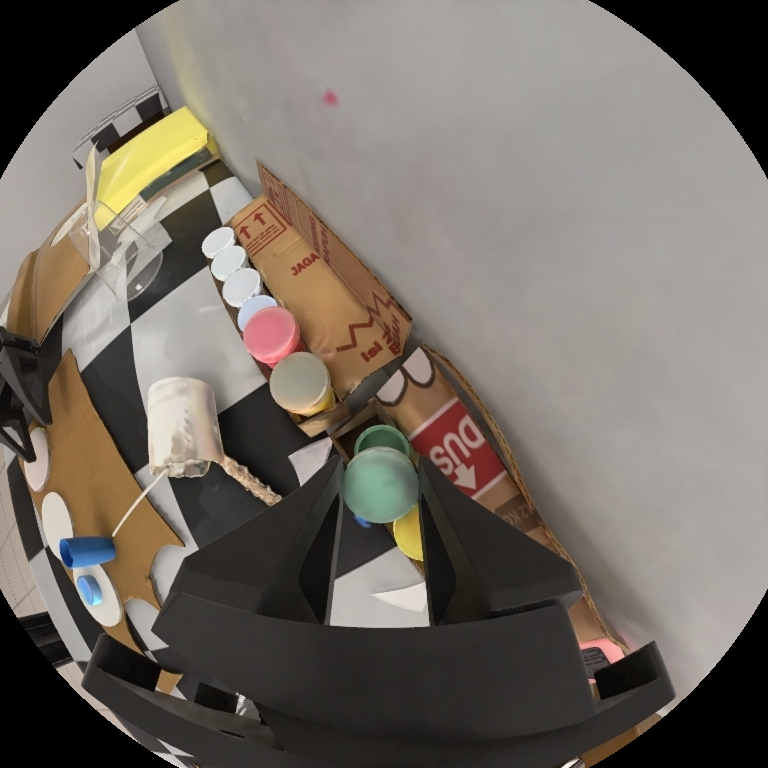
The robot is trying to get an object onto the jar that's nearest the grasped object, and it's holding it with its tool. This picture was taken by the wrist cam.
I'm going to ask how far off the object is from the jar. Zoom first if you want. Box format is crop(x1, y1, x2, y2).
crop(280, 410, 460, 590)
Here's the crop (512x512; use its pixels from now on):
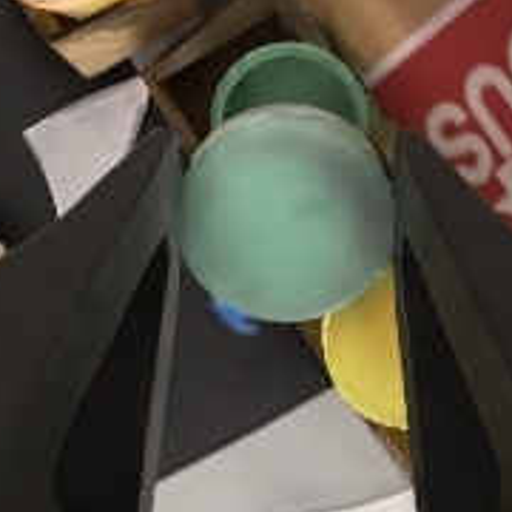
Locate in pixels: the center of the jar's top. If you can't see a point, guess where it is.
(289, 119)
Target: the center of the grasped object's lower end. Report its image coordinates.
(286, 205)
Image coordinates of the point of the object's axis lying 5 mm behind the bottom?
(286, 215)
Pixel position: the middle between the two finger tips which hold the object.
(286, 162)
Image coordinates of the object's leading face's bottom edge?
(286, 300)
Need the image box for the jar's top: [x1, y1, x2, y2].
[210, 42, 368, 197]
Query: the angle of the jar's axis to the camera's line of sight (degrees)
4
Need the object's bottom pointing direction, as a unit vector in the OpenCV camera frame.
[0.00, 0.04, 1.00]
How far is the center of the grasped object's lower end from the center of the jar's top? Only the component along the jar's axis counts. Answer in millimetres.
Can't tell exactly when looking along the axis: roughly 8 to 23 mm. A side view would help.
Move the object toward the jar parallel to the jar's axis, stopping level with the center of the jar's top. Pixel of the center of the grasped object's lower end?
(287, 202)
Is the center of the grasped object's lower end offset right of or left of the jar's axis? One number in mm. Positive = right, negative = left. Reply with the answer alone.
-0.4
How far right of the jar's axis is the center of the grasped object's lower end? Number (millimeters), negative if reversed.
-0.4
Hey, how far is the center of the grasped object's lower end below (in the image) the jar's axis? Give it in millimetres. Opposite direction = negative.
13.5
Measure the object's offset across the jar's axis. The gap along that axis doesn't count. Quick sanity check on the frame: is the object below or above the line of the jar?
Below
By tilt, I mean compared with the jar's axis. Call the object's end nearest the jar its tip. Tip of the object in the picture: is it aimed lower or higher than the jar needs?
higher
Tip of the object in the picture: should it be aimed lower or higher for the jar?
lower
